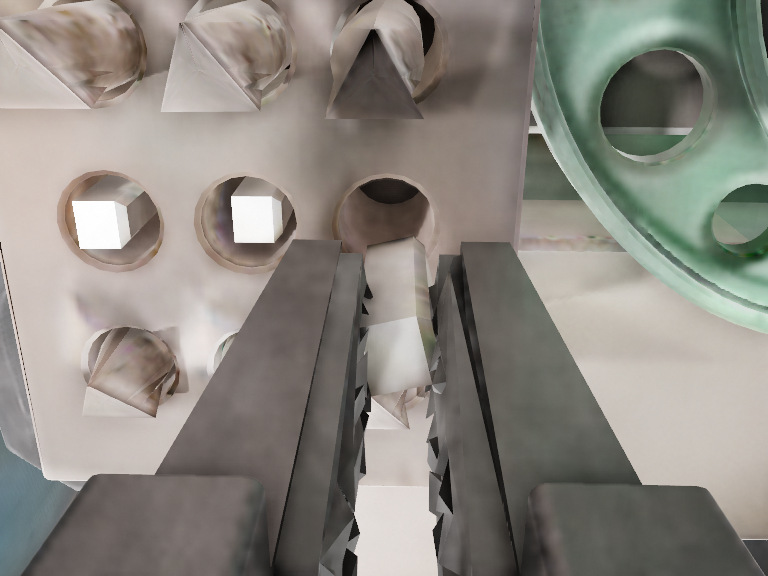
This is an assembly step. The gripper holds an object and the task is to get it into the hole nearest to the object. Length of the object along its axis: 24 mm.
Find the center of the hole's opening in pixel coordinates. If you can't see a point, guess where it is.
(386, 226)
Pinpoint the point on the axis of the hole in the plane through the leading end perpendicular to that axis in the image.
(383, 261)
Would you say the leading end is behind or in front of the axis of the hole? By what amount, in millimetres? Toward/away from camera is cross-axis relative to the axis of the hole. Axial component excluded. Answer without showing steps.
Behind, 0.4 mm
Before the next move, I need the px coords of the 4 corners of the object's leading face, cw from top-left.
(367, 245), (422, 233), (433, 285), (380, 297)
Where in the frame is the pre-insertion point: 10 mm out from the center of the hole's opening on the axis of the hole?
(384, 255)
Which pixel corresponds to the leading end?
(400, 265)
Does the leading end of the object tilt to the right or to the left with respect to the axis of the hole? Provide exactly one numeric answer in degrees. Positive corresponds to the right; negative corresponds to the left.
0
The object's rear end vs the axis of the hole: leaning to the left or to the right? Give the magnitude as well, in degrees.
0°
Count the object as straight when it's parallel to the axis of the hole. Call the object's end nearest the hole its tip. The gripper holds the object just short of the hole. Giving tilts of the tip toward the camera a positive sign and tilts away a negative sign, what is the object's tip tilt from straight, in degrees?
-4°
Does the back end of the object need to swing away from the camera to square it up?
Yes
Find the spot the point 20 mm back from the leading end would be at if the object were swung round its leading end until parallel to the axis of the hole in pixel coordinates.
(399, 353)
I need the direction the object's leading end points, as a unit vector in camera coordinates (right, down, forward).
[0.03, -0.33, 0.94]
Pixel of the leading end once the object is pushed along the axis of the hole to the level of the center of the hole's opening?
(401, 229)
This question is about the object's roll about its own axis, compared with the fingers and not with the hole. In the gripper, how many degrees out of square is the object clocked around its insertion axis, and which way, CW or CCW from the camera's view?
14° CCW
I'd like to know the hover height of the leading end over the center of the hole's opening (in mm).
12.0 mm
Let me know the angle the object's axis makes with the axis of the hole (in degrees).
4°
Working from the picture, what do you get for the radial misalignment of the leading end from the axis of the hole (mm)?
1.9 mm
